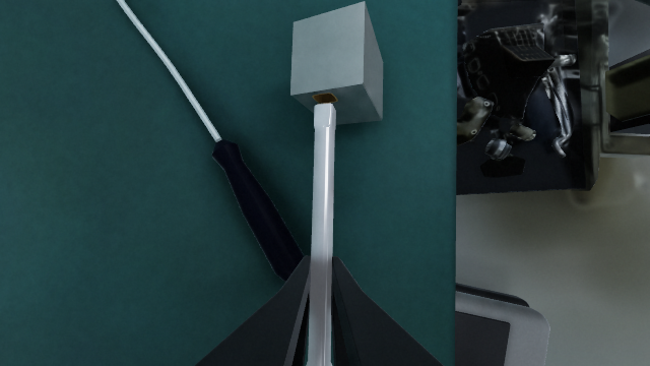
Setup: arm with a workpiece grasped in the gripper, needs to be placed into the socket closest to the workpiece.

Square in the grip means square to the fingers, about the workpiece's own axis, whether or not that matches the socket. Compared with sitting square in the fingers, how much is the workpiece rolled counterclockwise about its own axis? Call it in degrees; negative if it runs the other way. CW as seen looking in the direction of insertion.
17
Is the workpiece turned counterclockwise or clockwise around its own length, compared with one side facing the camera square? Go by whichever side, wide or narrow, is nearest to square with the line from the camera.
Counterclockwise
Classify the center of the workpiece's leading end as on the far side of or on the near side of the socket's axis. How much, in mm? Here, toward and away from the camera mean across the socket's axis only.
8.2 mm to the near side
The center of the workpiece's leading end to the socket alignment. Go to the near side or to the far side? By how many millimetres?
8.2 mm to the far side
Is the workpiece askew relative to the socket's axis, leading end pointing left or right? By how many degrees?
0°
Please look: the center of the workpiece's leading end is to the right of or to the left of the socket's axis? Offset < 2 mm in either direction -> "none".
none
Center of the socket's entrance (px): [325, 98]
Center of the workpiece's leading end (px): [325, 106]
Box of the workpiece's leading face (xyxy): [313, 101, 336, 111]
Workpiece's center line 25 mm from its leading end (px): [324, 154]
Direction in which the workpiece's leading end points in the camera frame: [0.02, -0.99, 0.13]
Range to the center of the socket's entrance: 13.6 cm
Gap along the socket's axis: 7.6 mm
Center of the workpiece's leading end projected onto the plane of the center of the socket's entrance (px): [325, 91]
